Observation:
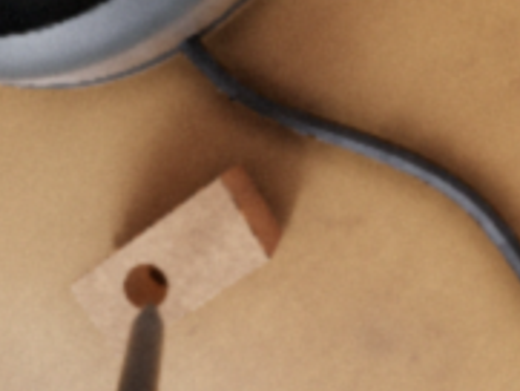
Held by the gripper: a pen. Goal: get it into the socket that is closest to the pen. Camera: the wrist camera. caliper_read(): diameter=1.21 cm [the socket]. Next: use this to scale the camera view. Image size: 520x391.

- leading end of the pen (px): [151, 306]
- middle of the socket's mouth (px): [145, 287]
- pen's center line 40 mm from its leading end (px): [140, 371]
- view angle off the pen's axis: 20 degrees
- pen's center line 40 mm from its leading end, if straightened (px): [112, 347]
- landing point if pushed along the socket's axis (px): [158, 299]
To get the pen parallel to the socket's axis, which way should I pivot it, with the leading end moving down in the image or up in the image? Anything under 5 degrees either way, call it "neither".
down
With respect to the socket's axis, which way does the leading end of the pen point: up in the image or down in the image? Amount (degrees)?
up, 7 degrees
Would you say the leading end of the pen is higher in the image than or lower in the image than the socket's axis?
lower
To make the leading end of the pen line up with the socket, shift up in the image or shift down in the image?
up
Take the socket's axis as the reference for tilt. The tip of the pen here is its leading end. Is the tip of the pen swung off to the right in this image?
No.
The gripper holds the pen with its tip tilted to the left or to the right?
The tip is tilted to the left.
